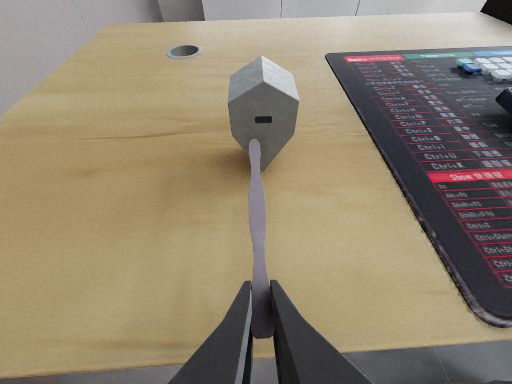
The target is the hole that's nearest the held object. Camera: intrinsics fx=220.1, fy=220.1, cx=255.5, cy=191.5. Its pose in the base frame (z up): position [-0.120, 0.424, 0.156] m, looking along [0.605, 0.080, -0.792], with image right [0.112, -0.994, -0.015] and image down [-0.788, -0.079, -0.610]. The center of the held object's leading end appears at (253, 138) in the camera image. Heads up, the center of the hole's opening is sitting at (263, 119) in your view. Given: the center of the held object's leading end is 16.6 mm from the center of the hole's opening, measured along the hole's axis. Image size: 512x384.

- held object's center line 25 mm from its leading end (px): (255, 164)
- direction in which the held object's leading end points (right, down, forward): [-0.04, -0.80, 0.60]
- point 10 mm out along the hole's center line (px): (264, 128)
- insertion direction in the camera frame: [-0.02, -0.79, 0.61]

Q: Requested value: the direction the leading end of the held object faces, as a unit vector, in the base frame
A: [0.99, 0.15, 0.01]

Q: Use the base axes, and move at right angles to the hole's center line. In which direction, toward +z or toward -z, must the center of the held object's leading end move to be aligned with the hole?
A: +z

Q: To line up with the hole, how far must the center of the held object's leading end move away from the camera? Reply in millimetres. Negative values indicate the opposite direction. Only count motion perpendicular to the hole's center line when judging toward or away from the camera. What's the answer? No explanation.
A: -4

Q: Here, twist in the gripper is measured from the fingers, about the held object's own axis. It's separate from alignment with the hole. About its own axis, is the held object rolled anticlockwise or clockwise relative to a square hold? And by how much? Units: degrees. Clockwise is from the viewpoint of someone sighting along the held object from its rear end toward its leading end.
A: 1° anticlockwise

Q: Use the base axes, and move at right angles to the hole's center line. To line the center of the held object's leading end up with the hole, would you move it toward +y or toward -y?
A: -y

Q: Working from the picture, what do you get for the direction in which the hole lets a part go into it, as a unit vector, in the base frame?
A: [0.99, 0.14, 0.00]
